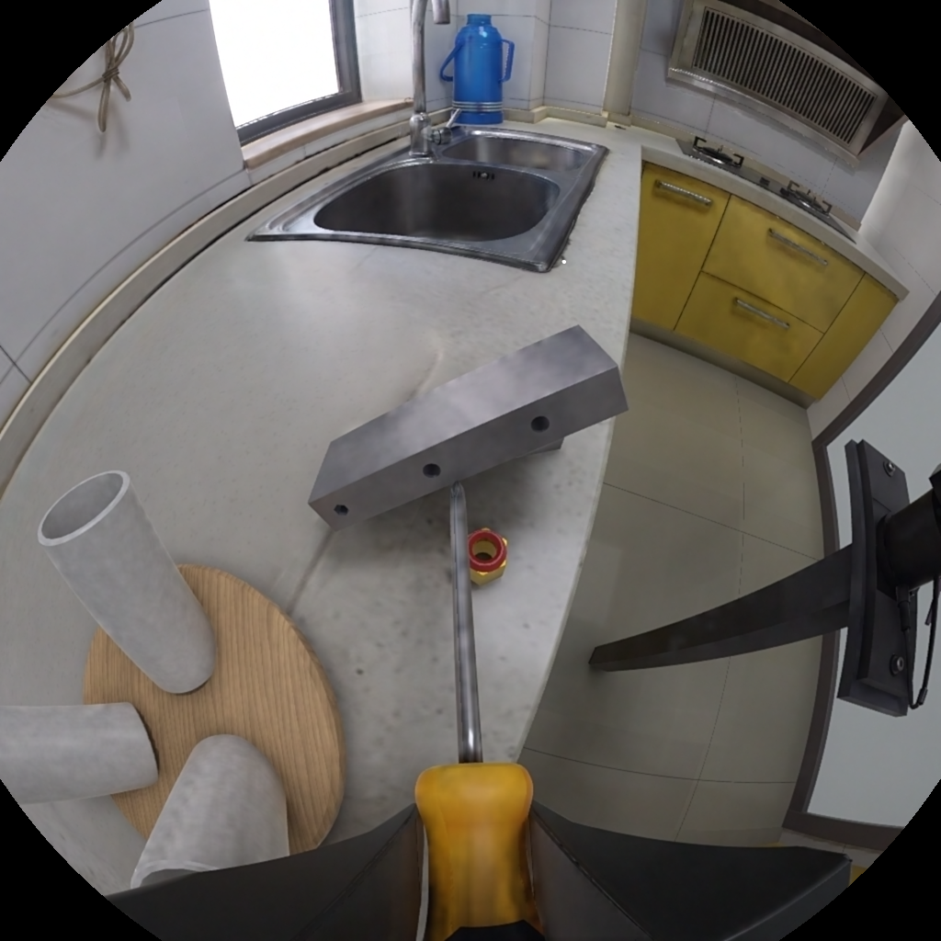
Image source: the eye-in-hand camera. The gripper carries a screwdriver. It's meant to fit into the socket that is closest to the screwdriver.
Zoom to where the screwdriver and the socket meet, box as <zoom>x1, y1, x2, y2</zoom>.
<zoom>400, 420, 510, 530</zoom>
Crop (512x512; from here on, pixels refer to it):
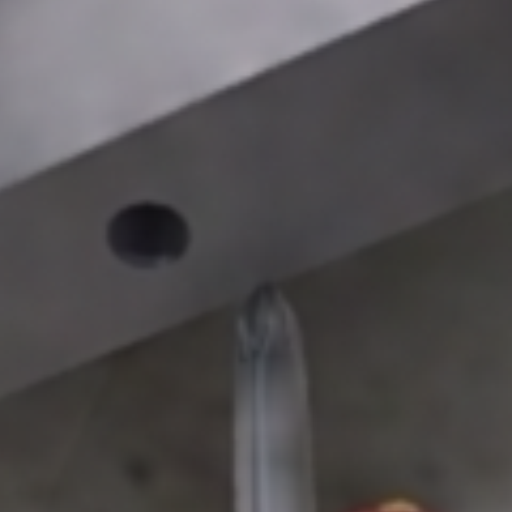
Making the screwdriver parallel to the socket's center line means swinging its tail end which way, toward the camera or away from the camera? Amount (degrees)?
0°
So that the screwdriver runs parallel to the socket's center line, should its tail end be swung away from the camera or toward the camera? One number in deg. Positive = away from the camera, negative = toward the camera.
0
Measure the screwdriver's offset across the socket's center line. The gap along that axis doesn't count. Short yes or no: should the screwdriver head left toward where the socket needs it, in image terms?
Yes
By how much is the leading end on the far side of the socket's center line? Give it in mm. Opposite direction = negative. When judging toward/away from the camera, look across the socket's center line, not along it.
4.8
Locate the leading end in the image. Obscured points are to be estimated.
(266, 283)
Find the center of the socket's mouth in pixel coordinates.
(148, 235)
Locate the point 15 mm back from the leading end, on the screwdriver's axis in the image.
(271, 408)
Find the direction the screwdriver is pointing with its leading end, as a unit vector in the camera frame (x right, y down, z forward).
[-0.05, -0.63, 0.78]
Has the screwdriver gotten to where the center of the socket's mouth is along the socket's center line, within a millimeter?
yes
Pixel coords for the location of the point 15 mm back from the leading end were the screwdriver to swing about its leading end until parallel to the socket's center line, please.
(272, 407)
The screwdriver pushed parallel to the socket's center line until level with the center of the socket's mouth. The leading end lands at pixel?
(266, 279)
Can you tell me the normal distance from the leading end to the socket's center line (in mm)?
10.9 mm
